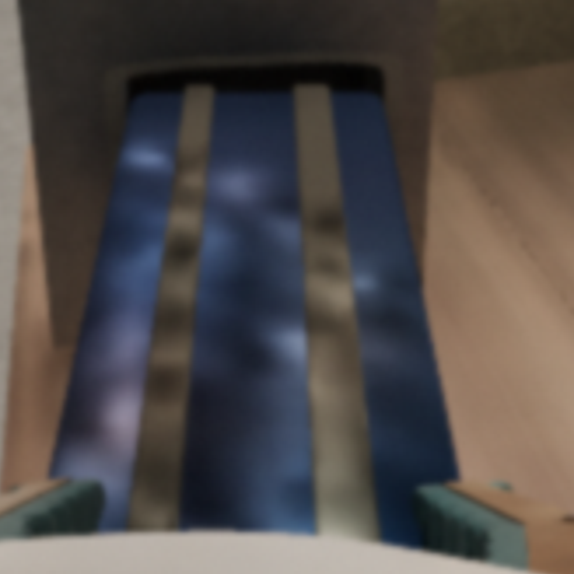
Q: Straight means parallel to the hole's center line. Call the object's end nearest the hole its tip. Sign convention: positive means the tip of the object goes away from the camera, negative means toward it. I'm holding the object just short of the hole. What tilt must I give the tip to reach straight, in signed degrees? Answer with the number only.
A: 3

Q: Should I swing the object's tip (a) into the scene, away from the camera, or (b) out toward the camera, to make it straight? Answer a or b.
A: a

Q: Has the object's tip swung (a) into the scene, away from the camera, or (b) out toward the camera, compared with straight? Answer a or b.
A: b

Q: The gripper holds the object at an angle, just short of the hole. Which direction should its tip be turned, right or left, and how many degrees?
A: Left, 6 degrees

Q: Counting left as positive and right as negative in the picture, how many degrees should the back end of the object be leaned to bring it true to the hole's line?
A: -6°

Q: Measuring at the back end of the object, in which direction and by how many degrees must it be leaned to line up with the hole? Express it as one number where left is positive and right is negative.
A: -6°
